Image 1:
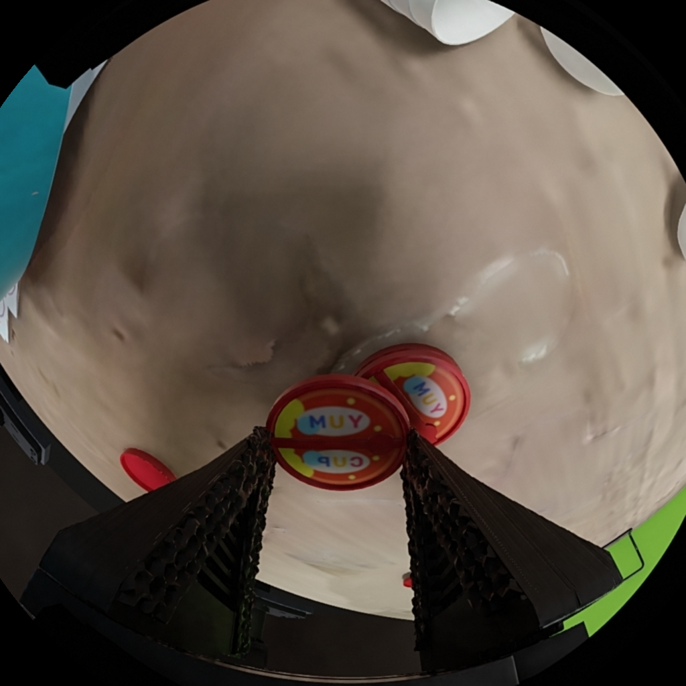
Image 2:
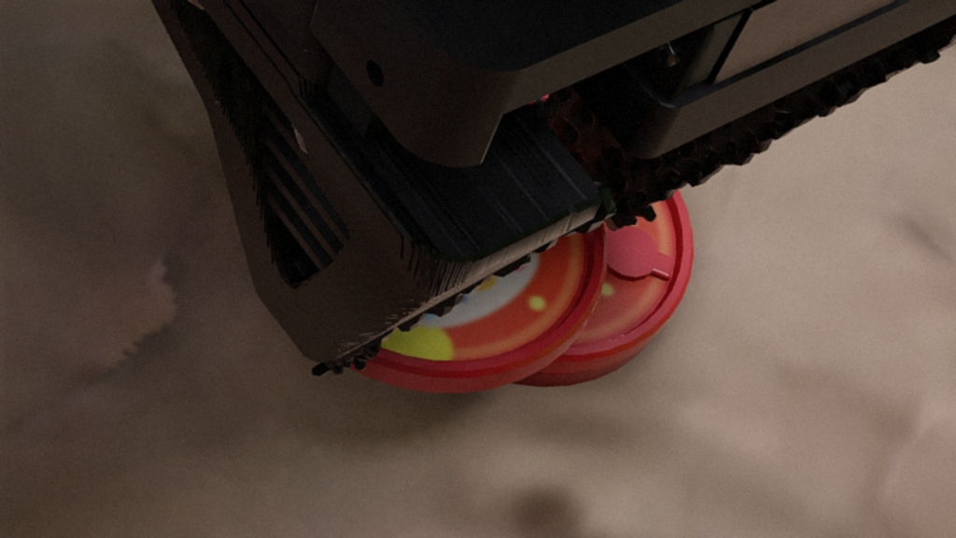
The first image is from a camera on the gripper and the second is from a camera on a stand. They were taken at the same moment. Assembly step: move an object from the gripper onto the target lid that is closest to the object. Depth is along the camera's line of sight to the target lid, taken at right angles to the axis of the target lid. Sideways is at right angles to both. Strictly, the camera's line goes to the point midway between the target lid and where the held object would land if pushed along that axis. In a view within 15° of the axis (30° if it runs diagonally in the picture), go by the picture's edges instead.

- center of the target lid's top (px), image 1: [409, 412]
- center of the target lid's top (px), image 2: [542, 216]
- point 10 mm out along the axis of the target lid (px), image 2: [561, 180]
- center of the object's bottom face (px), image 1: [338, 437]

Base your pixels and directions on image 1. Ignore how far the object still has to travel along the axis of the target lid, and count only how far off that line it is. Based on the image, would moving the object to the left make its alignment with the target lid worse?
Yes

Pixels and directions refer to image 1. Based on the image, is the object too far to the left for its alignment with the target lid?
Yes
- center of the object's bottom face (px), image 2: [429, 242]

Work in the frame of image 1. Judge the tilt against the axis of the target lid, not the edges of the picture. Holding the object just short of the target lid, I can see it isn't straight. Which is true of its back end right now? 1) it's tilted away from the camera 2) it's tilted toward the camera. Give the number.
2
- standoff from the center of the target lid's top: 13 mm
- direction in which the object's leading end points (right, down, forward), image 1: [0.05, -0.36, 0.93]

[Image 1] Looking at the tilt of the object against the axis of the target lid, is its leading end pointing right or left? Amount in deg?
left, 1 degree
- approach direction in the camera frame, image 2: [-0.25, 0.51, 0.82]
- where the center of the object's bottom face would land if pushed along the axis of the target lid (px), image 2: [408, 289]
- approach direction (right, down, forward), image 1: [0.06, -0.44, 0.89]
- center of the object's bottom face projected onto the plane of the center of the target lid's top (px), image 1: [340, 412]
